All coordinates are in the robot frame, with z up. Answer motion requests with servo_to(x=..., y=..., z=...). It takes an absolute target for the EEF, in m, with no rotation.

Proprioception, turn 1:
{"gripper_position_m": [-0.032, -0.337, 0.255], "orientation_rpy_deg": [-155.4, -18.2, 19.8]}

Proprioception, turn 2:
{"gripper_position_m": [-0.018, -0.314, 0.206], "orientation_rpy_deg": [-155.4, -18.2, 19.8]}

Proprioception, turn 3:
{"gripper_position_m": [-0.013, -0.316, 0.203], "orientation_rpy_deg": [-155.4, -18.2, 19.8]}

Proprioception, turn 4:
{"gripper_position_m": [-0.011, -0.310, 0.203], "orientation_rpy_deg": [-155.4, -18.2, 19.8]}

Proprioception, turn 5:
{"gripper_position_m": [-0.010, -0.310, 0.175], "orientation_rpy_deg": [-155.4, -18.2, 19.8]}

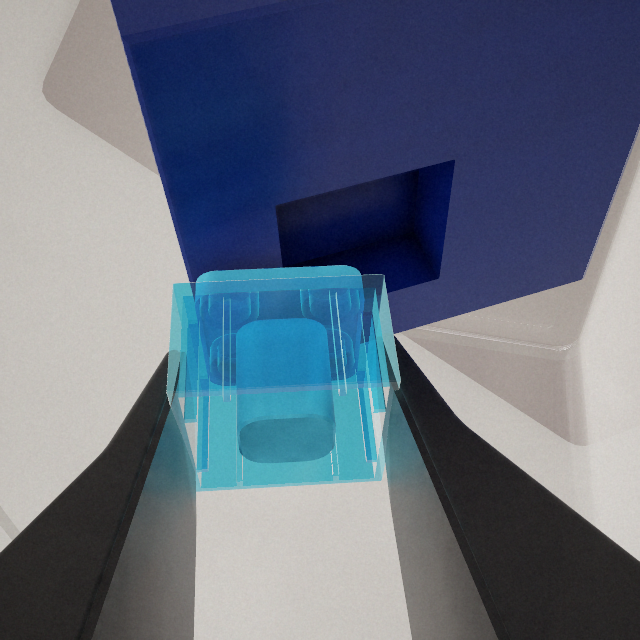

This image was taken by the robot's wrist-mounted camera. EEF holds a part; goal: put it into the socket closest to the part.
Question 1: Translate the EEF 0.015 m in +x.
servo_to(x=0.005, y=-0.310, z=0.175)
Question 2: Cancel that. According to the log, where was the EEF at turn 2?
[-0.018, -0.314, 0.206]
